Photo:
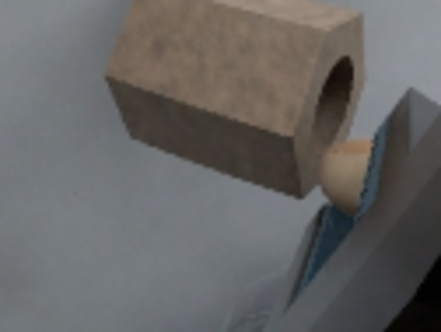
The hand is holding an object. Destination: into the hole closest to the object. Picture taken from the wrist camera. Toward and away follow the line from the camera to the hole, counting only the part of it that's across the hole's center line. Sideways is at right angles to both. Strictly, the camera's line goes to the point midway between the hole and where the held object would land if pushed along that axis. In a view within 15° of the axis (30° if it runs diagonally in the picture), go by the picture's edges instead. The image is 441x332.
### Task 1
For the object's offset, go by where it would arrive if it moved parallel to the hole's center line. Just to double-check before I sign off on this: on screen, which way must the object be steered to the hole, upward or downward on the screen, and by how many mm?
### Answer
Upward, 10 mm

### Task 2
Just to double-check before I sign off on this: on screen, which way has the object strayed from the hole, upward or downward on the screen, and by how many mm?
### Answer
Downward, 10 mm

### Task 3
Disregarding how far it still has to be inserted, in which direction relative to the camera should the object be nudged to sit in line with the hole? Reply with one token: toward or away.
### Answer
away

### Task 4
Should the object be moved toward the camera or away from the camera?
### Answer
away from the camera
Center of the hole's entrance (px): (333, 104)
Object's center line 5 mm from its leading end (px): (350, 173)
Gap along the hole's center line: 3 mm
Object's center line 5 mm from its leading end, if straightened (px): (350, 173)
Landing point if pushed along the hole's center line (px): (303, 159)
